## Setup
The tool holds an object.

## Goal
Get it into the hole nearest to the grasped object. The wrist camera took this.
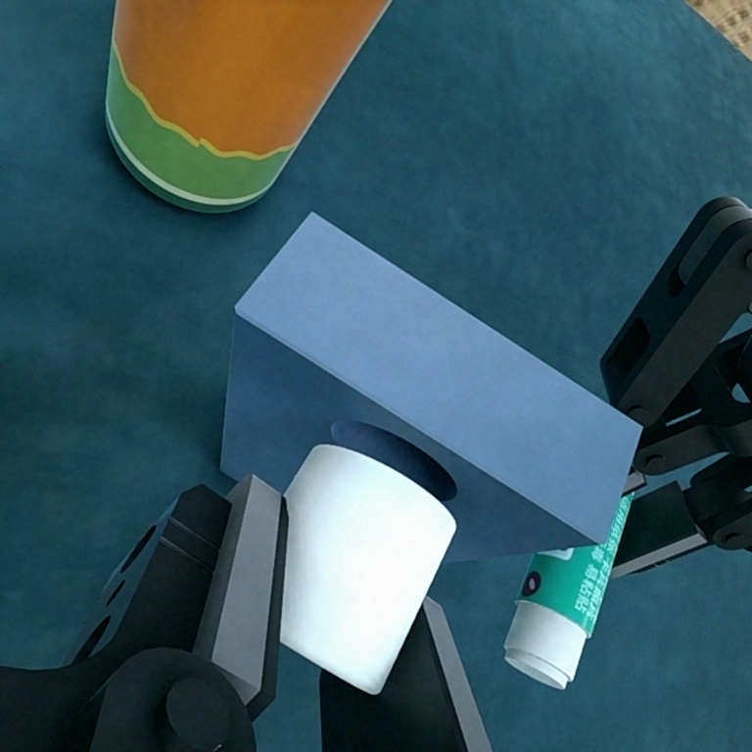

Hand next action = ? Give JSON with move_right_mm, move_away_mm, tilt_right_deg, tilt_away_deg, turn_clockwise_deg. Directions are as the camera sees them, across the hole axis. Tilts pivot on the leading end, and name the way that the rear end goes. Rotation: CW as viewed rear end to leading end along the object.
{"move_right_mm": -0.7, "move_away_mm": 12.9, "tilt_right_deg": 0, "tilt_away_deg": -2, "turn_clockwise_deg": 0}
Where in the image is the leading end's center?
(382, 490)
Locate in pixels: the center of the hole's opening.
(392, 462)
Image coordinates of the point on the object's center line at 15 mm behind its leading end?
(333, 579)
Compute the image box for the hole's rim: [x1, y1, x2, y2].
[331, 420, 457, 501]
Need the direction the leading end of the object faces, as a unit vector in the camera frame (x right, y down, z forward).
[0.47, -0.78, 0.41]
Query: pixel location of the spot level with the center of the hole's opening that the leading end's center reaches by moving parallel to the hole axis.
(408, 441)
